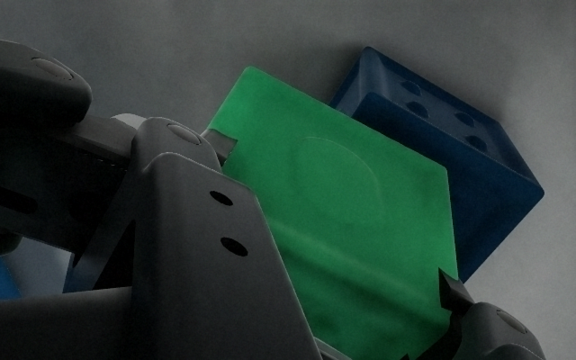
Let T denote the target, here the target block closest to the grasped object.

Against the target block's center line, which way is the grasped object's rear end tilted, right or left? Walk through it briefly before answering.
Leading end at (301, 194)
20 mm back along its center line: (288, 242)
If it were straight, that would be at (294, 233)
The difference has a component of 5.8 px left
At about 4.25 px/mm, that's 5.8 / 4.25 = 1.4 mm
Its rear end leans asin(1.4 / 20) = 4° that way, so its leading end points right
Answer: Left

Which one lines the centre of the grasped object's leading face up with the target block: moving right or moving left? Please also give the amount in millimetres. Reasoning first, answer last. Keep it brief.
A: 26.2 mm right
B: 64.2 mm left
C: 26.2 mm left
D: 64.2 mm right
Leading end at (301, 194), target block at (399, 222)
Gap along the axis ≈ 3.7 mm
Pushed straight on, it lands at (303, 187)
Its miss has a component of 96.7 px left
Scale that way ≈ 3.69 px/mm
Offset = 96.7 / 3.69 = 26.2 mm
Answer: A

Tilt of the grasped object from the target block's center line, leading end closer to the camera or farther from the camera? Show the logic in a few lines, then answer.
If it were straight, the grasped object would be seen about 28° from end-on
It's seen about 36° from end-on
Its rear end leans 36 - 28 = 8° farther from the camera, so its leading end points closer to the camera
Answer: Closer

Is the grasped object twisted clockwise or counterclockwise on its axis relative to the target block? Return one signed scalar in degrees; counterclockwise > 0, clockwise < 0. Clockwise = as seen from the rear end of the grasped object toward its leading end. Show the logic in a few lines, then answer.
Across its leading end, its midline runs from (209, 147) to (391, 238)
Matched to the target block, that would run from (210, 144) to (388, 241)
So it's rolled about 2° counterclockwise
Answer: 2

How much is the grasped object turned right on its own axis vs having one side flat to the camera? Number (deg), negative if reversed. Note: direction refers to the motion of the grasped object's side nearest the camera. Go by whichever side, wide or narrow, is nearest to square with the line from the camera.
14

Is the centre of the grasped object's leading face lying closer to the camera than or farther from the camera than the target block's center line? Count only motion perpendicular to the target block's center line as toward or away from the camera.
Closer

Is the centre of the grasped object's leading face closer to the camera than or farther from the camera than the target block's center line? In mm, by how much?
Closer, 9.9 mm
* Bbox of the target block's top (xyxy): [265, 88, 549, 330]
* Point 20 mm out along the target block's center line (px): (404, 264)
